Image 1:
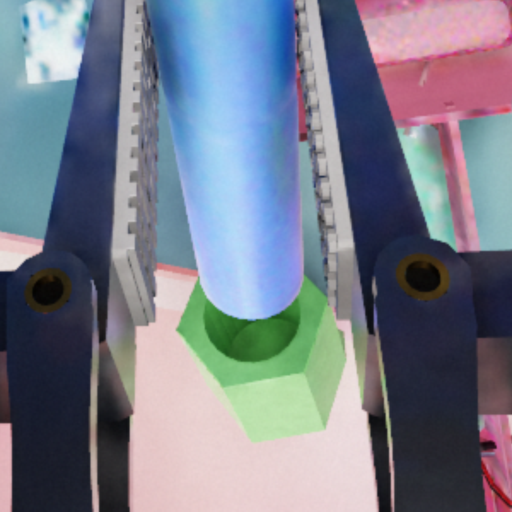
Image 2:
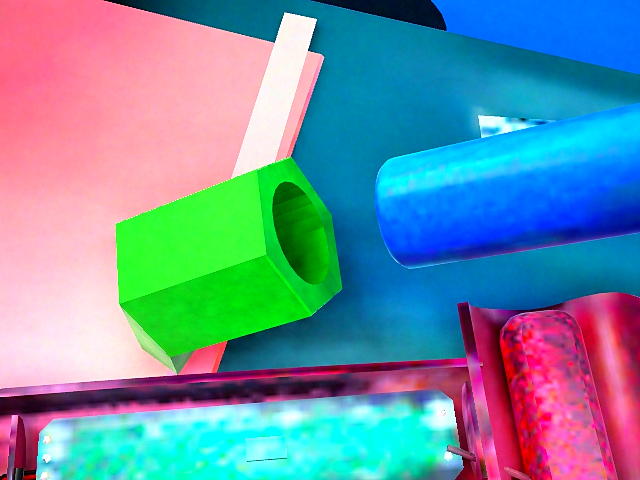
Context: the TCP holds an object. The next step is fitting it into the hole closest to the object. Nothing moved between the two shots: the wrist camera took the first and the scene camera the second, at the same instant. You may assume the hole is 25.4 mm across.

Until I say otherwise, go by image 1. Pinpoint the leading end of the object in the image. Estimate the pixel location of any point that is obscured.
(251, 275)
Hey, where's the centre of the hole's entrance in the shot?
(251, 314)
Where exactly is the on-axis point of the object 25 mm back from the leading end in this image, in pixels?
(244, 218)
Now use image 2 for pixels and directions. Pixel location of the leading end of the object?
(393, 215)
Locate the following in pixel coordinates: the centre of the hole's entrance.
(301, 232)
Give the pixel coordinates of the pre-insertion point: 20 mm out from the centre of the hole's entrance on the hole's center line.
(376, 207)
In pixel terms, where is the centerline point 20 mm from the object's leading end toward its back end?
(481, 198)
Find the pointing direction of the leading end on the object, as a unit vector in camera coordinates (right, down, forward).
[-0.88, 0.16, 0.44]
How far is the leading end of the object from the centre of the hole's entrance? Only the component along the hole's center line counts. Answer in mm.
25 mm
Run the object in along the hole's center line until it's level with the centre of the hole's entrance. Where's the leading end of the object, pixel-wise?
(299, 246)
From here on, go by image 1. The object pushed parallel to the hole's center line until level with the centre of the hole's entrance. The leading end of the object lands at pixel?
(268, 318)
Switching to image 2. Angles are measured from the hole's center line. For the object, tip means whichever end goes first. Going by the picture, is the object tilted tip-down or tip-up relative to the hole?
tip-up
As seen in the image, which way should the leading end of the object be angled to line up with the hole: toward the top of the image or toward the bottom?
bottom
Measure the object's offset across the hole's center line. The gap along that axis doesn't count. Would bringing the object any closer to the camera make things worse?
Yes
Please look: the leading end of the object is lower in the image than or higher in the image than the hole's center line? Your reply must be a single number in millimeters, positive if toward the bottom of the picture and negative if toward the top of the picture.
3
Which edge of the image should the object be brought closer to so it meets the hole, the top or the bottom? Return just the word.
top
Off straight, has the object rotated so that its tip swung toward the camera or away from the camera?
Away from the camera
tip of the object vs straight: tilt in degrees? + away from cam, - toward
+2°
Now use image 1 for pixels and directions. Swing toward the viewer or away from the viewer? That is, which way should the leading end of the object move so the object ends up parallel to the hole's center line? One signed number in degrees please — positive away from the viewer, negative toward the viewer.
0
